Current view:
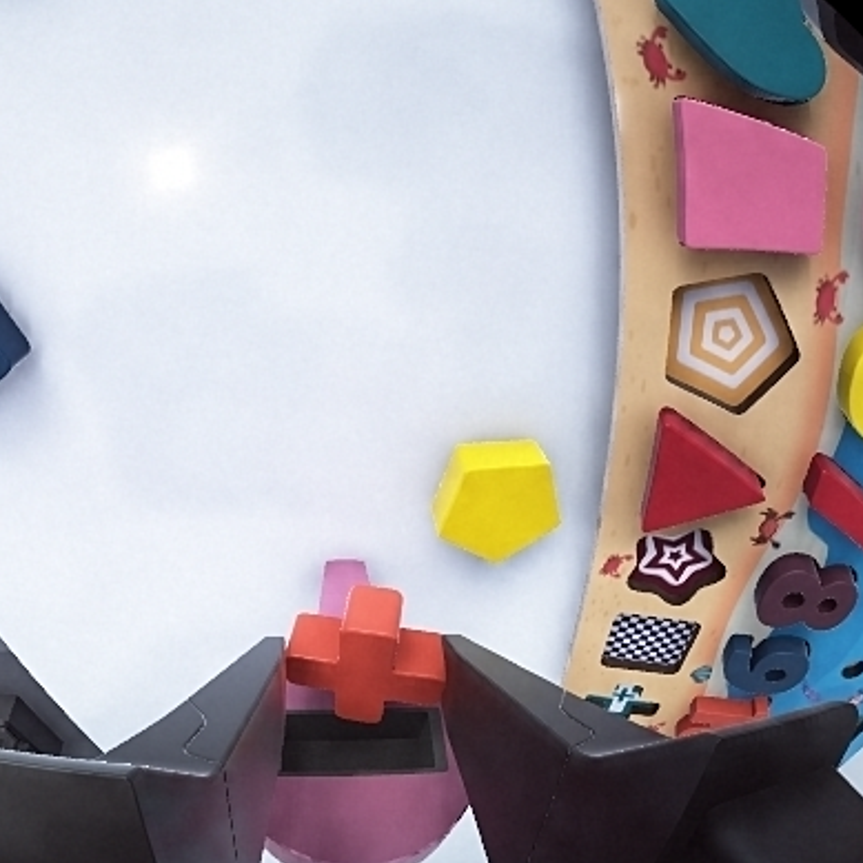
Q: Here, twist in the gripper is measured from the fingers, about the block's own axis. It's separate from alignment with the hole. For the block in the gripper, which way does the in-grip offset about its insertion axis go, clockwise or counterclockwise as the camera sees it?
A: clockwise
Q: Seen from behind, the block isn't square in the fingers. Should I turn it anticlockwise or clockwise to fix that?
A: anticlockwise
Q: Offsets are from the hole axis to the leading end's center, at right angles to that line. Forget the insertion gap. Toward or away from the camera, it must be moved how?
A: Toward the camera
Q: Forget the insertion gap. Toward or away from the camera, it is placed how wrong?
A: Too far away from the camera
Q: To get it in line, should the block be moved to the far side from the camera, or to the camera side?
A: To the camera side, 8.8 mm.
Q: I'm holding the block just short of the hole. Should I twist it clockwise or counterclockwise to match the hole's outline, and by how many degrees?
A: Counterclockwise, 12 degrees.
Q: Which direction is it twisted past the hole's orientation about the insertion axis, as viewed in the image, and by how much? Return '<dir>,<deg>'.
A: clockwise,12
